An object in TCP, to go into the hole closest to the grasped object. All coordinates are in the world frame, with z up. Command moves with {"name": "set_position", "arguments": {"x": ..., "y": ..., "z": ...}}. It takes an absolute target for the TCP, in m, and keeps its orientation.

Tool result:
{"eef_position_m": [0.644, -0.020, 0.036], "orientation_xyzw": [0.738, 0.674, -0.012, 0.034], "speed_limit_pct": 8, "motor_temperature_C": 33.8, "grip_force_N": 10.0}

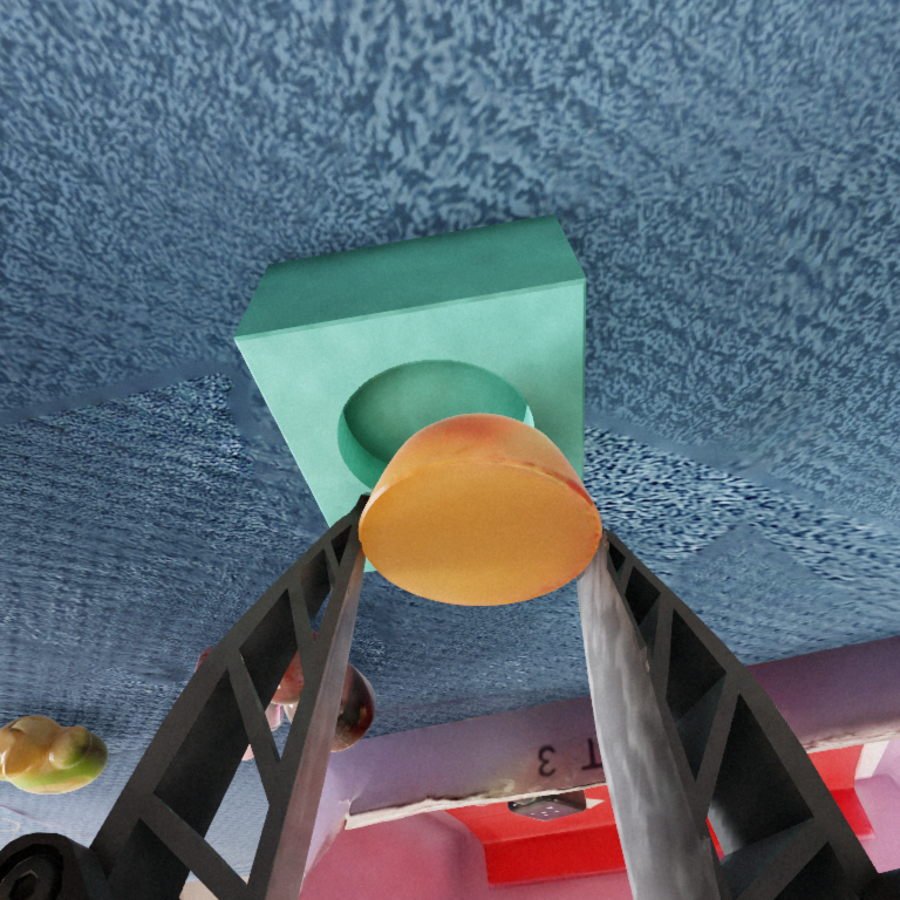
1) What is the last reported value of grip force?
10.0 N

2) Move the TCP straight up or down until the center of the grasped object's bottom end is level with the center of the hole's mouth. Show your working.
Now at [0.644, -0.020, 0.036]
Move by [0.000, 0.000, -0.007]
x: 0.644 + 0.000 = 0.644
y: -0.020 + 0.000 = -0.020
z: 0.036 - 0.007 = 0.029
Answer: {"name": "set_position", "arguments": {"x": 0.644, "y": -0.020, "z": 0.029}}

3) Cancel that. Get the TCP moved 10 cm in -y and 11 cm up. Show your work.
Now at [0.644, -0.020, 0.036]
Move by [0.000, -0.100, 0.110]
x: 0.644 + 0.000 = 0.644
y: -0.020 - 0.100 = -0.120
z: 0.036 + 0.110 = 0.146
Answer: {"name": "set_position", "arguments": {"x": 0.644, "y": -0.120, "z": 0.146}}
